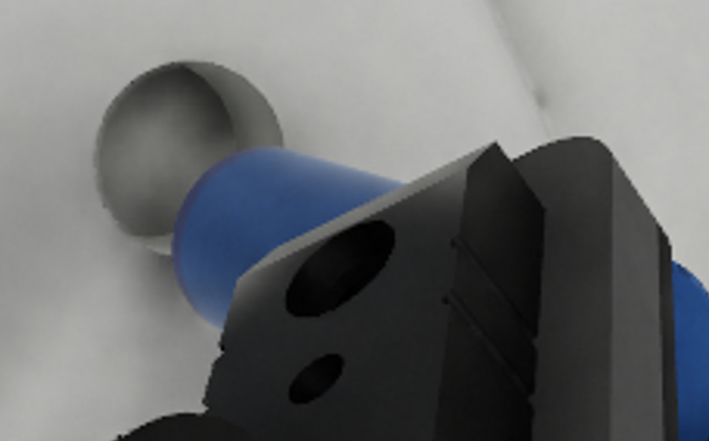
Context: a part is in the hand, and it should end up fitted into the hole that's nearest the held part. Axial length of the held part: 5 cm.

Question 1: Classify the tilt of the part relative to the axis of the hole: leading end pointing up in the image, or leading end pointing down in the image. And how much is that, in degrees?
1° up

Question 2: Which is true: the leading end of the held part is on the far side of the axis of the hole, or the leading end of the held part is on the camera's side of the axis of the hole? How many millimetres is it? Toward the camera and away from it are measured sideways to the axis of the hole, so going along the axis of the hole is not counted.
4.6 mm to the far side

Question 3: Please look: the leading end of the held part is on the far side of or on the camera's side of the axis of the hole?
Far side

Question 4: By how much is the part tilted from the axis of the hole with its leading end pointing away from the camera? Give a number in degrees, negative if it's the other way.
-6

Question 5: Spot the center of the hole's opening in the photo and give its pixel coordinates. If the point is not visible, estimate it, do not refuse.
(192, 160)

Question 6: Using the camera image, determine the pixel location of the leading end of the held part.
(261, 242)

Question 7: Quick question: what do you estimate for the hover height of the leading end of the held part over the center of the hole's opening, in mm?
9.8

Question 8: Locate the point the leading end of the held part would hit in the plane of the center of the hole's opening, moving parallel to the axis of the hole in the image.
(224, 228)
